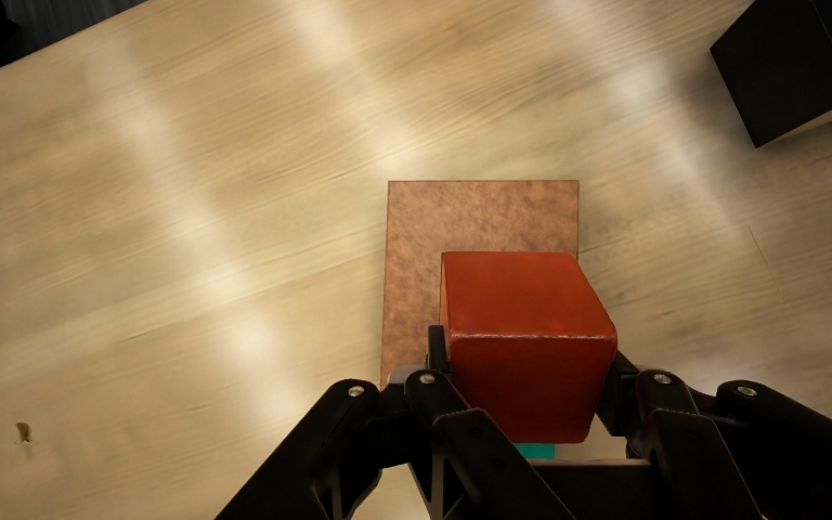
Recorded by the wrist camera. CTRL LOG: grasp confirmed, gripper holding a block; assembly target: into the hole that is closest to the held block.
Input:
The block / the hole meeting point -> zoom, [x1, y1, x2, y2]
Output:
[360, 160, 630, 430]
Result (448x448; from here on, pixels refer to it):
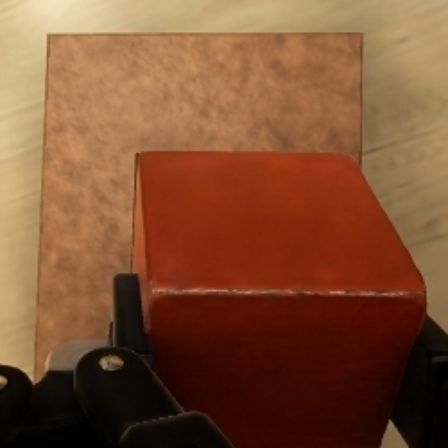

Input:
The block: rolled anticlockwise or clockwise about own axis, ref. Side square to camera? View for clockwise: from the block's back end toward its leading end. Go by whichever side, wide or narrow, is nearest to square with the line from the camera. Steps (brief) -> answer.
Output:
Across its leading end, its midline runs from (133, 233) to (331, 235)
Square to the camera, that would run from (136, 257) to (332, 211)
So it's rolled about 18° clockwise
So: clockwise

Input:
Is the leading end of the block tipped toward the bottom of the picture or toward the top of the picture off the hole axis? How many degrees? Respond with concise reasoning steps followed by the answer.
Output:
Leading end at (232, 234)
50 mm back along its center line: (273, 390)
If it were straight, that would be at (245, 241)
The difference has a component of 156.0 px toward the bottom of the picture
At about 5.37 px/mm, that's 156.0 / 5.37 = 29.1 mm
Its back end leans asin(29.1 / 50) = 36° that way, so its leading end points toward the top of the picture
So: 36° up

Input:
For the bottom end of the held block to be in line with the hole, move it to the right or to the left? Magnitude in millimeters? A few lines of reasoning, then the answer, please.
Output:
Leading end at (232, 234), hole at (214, 235)
Gap along the axis ≈ 41.6 mm
Pushed straight in, it lands at (226, 231)
Its miss has a component of 12.3 px to the right
Scale that way ≈ 3.24 px/mm
Offset = 12.3 / 3.24 = 3.8 mm
So: 3.8 mm left

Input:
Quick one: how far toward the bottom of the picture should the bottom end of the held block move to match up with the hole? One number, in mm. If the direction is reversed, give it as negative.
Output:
1.3

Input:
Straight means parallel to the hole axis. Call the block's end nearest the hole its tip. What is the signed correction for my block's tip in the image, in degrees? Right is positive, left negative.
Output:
6°

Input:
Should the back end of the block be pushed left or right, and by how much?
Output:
Left, 6°

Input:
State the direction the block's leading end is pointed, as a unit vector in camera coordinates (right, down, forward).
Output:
[0.01, -0.52, 0.85]

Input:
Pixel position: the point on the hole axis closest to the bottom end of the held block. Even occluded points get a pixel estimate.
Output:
(217, 239)
